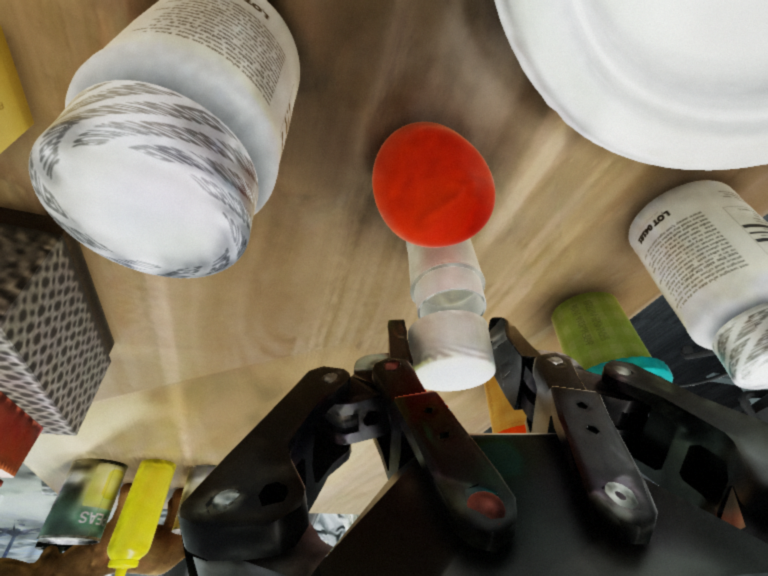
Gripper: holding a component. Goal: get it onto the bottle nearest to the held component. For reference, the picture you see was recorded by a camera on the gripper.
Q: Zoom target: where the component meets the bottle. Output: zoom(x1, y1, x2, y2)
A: zoom(350, 230, 520, 400)
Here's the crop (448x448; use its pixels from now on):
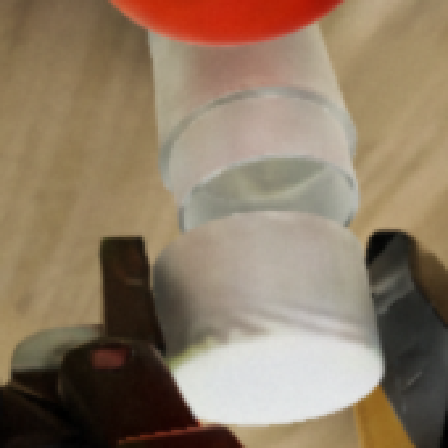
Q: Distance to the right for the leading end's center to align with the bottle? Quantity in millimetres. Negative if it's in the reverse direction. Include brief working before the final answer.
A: Leading end at (256, 267), bottle at (268, 214)
Gap along the axis ≈ 9.7 mm
Pushed straight on, it lands at (248, 218)
Its miss has a component of 20.5 px to the left
Scale that way ≈ 6.23 px/mm
Offset = 20.5 / 6.23 = 3.3 mm
=> 3.3
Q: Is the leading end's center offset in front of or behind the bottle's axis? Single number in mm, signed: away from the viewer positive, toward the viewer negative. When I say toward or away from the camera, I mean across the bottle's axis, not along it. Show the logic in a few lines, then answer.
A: Leading end at (256, 267), bottle at (268, 214)
Gap along the axis ≈ 9.7 mm
Pushed straight on, it lands at (248, 218)
Its miss has a component of 0.6 px away from the viewer
Scale that way ≈ 3.67 px/mm
Offset = 0.6 / 3.67 = 0.2 mm
=> 0.2
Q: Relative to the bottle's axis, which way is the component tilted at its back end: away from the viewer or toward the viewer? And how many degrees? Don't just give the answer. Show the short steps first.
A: If it were straight, the component would be seen about 56° from end-on
It's seen about 61° from end-on
Its back end leans 61 - 56 = 5° away from the viewer, so its leading end points toward the viewer
=> away, 5 degrees
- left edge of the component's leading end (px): (151, 281)
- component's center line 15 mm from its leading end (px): (269, 355)
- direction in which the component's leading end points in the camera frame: [-0.03, -0.81, 0.59]
